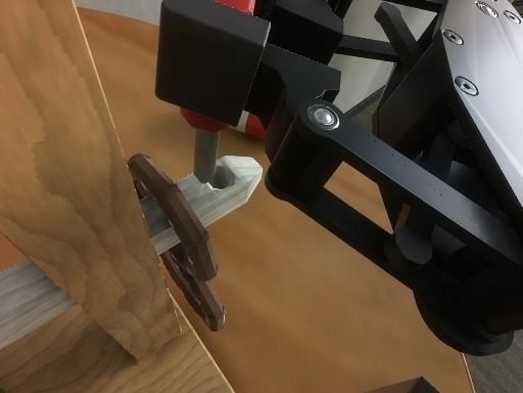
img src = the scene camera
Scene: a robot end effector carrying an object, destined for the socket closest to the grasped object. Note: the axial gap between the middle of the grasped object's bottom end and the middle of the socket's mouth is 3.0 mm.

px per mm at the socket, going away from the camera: 2.6
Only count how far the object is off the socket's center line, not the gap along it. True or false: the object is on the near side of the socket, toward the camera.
True
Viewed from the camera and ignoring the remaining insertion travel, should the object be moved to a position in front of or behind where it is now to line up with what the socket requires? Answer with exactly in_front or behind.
behind
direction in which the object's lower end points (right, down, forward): [-0.18, 0.58, 0.80]
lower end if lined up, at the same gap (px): [219, 172]
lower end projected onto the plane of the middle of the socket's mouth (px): [203, 186]
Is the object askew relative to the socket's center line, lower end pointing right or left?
left
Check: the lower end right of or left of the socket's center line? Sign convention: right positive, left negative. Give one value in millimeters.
-5
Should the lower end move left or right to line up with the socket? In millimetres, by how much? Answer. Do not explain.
right, 5 mm
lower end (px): [203, 180]
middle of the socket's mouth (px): [219, 177]
